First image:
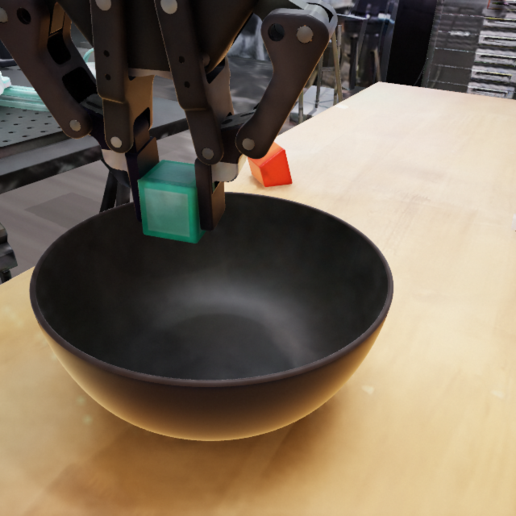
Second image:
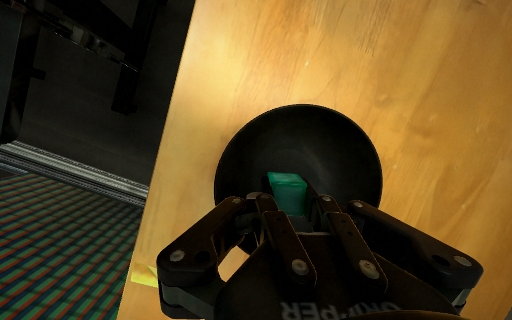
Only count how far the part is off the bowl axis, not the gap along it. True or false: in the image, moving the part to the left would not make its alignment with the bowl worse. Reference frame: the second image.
False
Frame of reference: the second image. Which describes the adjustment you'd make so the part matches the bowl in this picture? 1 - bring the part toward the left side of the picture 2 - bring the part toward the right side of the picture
2
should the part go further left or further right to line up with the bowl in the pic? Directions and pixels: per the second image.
further right
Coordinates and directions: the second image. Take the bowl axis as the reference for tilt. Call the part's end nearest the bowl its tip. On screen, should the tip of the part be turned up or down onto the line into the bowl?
down
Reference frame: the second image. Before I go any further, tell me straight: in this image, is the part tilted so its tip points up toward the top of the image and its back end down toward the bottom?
Yes
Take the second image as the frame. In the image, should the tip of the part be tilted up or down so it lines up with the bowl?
down
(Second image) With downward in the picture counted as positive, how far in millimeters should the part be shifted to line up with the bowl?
+9 mm
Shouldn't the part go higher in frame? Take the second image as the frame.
No
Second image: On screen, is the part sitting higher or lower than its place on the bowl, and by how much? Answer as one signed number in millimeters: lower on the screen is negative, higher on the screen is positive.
+9 mm
